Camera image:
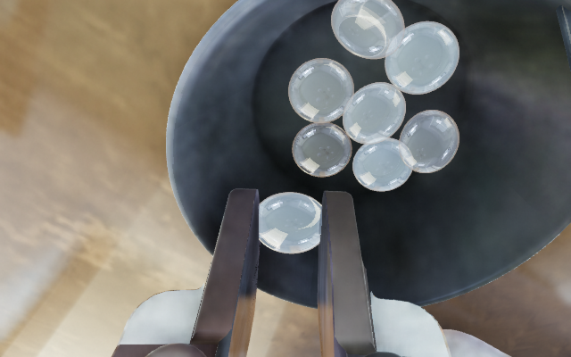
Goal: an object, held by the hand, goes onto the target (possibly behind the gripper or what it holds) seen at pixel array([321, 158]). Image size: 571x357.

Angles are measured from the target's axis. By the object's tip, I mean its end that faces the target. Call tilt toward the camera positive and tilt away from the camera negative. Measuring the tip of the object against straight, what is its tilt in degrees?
+8°
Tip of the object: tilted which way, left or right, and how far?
3° to the left
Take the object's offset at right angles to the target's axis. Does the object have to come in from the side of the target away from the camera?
Yes
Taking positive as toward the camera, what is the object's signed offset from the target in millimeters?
-3.2 mm
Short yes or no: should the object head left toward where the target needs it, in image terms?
No
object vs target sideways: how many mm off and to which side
7.3 mm, left
